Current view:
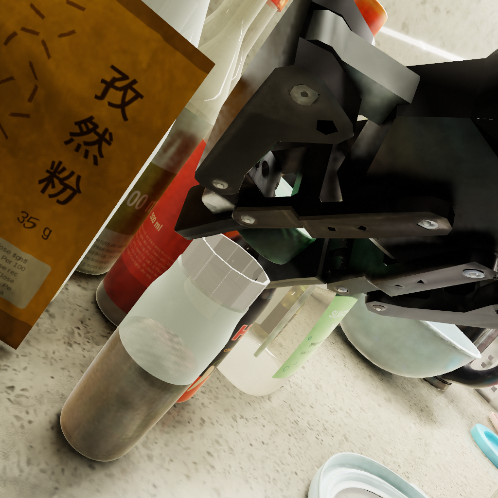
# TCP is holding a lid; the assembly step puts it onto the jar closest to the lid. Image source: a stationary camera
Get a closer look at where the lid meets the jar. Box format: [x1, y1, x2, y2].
[150, 140, 340, 330]
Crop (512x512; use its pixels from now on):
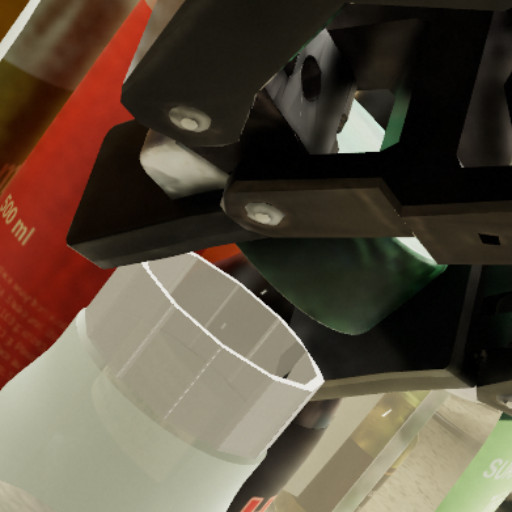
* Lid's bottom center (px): (281, 225)
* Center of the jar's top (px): (232, 312)
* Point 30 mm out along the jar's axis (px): (352, 160)
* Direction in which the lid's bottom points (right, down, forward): [-0.71, 0.59, 0.38]
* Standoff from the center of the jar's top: 15.1 mm
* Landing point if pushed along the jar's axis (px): (222, 299)
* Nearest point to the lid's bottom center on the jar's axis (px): (291, 237)
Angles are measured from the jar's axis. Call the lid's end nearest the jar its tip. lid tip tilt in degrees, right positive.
-10.8
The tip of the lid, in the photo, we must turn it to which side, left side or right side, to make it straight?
right
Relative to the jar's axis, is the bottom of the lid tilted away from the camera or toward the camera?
Away
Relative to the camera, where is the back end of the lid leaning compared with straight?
Toward the camera
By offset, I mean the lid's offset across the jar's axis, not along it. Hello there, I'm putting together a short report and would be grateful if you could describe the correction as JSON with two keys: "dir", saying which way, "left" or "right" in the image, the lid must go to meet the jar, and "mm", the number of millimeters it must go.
{"dir": "right", "mm": 2.4}
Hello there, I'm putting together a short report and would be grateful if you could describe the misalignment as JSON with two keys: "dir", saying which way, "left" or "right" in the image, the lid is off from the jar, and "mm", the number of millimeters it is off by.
{"dir": "left", "mm": 2.4}
